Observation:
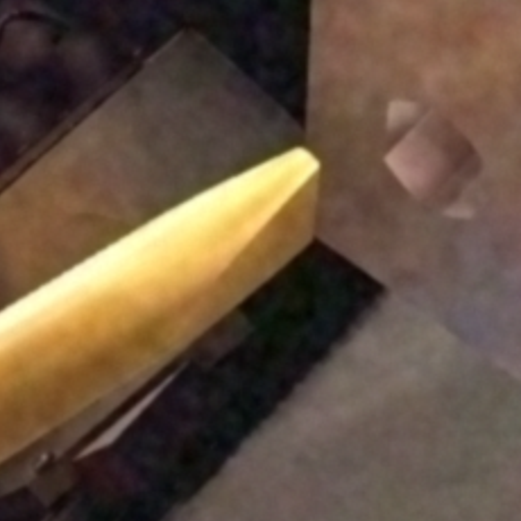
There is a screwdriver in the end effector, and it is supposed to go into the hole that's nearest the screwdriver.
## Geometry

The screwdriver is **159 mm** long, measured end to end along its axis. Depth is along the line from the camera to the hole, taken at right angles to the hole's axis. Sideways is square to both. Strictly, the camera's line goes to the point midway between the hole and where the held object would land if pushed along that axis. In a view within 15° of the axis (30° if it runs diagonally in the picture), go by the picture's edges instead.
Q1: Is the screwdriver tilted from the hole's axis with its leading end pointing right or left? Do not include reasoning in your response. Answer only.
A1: Right
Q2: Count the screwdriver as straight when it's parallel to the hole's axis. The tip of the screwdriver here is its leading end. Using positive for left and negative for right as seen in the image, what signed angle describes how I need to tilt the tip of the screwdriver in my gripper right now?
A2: 12°
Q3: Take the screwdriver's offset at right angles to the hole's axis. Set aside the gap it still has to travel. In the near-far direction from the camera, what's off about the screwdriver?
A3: It's too far from the camera.
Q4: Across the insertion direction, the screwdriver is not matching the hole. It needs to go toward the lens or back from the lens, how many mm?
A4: Toward the lens, 4 mm.
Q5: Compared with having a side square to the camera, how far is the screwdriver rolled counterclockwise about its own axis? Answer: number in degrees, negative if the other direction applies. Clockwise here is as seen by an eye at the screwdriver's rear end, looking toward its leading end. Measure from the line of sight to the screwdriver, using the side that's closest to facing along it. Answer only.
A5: 29
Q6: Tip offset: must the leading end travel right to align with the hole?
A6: Yes
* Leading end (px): (309, 192)
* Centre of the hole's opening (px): (432, 160)
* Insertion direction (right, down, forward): [0.64, -0.53, 0.56]
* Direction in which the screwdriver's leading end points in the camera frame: [0.78, -0.39, 0.49]
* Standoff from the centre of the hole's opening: 10 mm
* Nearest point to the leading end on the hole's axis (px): (369, 227)
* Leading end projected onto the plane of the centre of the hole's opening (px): (372, 128)
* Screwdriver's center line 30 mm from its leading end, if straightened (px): (101, 403)
